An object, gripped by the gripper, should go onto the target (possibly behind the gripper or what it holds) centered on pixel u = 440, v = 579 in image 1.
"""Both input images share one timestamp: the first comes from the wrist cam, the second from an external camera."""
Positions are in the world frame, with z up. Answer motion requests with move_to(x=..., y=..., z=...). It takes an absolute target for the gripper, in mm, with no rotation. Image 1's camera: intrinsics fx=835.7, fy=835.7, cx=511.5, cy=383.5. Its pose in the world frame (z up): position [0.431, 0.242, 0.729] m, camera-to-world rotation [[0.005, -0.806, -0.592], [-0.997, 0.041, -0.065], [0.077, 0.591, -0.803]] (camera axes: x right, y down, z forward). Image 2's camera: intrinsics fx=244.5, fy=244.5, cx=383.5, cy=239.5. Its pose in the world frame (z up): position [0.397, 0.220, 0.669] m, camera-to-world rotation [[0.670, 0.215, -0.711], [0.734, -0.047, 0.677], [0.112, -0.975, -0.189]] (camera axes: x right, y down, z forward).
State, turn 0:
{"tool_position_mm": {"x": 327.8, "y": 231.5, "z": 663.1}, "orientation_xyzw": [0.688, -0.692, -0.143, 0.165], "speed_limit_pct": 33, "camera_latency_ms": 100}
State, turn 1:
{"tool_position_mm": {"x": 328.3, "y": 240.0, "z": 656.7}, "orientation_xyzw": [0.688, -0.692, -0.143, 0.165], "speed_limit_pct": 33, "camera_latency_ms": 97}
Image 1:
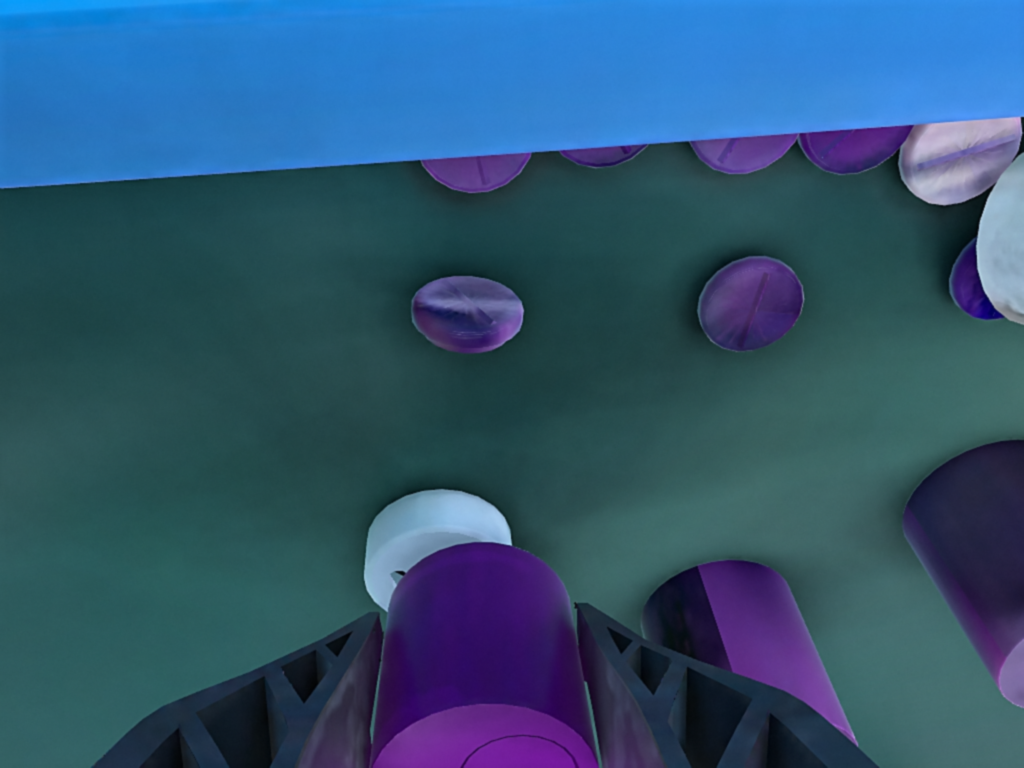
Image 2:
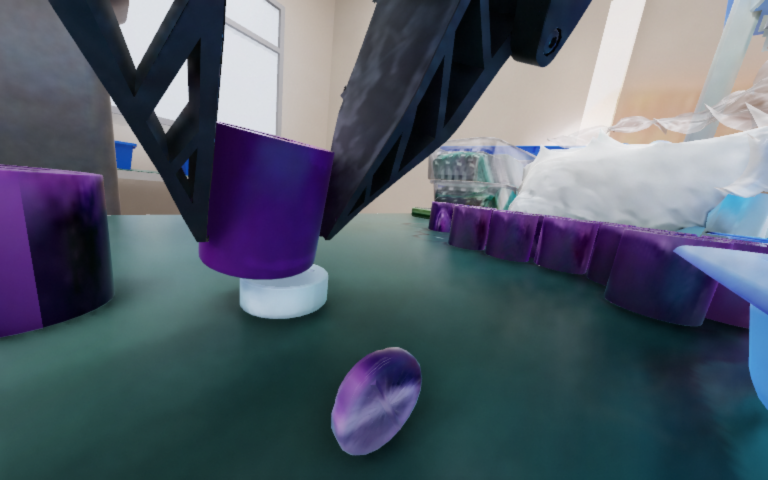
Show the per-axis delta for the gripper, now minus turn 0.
{"x": 0.5, "y": 8.5, "z": -6.4}
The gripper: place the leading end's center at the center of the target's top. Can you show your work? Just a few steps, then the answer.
Now at {"x": 328.3, "y": 240.0, "z": 656.7}
Move by {"x": 2.5, "y": 5.8, "z": -5.3}
x: 328.3 + 2.5 = 330.8
y: 240.0 + 5.8 = 245.8
z: 656.7 - 5.3 = 651.4
Answer: move_to(x=330.8, y=245.8, z=651.4)
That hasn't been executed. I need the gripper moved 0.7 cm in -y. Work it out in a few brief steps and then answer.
Now at {"x": 328.3, "y": 240.0, "z": 656.7}
Move by {"x": 0.0, "y": -7.0, "z": 0.0}
x: 328.3 + 0.0 = 328.3
y: 240.0 - 7.0 = 233.0
z: 656.7 + 0.0 = 656.7
Answer: move_to(x=328.3, y=233.0, z=656.7)
